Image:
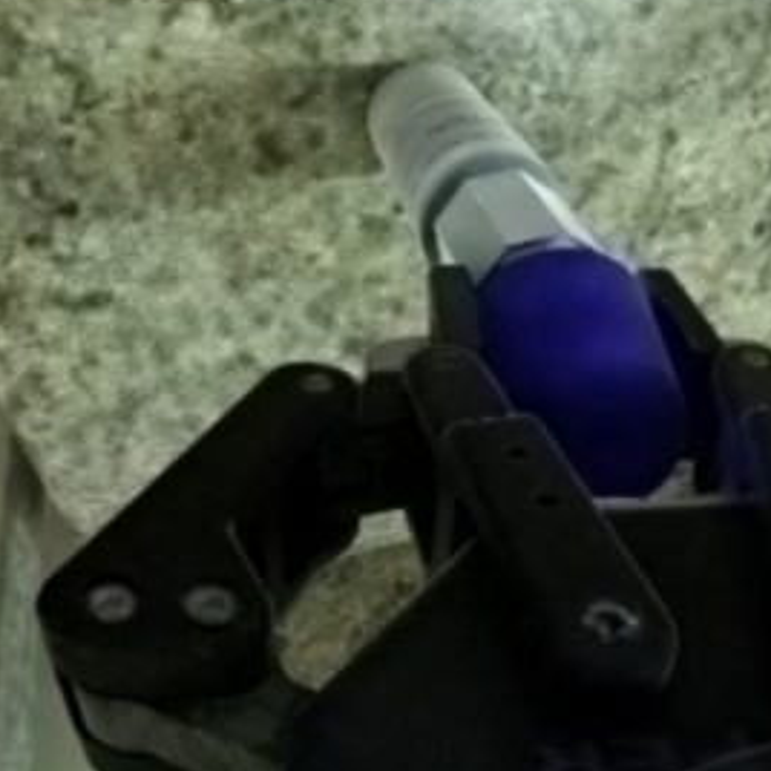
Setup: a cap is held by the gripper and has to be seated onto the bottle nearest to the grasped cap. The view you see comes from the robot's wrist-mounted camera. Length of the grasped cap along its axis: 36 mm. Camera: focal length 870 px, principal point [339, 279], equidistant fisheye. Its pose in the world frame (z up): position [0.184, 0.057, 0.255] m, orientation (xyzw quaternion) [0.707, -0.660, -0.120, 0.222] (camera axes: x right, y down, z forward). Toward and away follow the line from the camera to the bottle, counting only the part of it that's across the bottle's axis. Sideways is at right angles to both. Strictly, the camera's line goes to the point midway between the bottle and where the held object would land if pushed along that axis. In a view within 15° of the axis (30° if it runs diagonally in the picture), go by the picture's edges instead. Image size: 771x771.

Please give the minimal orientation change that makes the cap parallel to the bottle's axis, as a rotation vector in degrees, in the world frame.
[9, 7, 0]

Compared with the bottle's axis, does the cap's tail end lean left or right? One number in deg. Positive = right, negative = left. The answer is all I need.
-11

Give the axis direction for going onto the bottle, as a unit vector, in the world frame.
[0.00, 0.00, -1.00]

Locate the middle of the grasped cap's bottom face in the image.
[556, 329]

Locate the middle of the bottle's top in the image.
[543, 302]

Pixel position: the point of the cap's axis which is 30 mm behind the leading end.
[582, 441]

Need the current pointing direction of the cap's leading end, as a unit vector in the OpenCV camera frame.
[0.05, -0.56, 0.83]

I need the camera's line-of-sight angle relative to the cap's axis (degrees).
39 degrees

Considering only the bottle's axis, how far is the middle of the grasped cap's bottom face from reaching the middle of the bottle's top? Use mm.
7.3 mm

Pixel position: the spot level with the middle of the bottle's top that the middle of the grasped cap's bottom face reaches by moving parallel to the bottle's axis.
[544, 309]

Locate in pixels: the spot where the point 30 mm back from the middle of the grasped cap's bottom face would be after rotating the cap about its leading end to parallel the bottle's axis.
[616, 426]
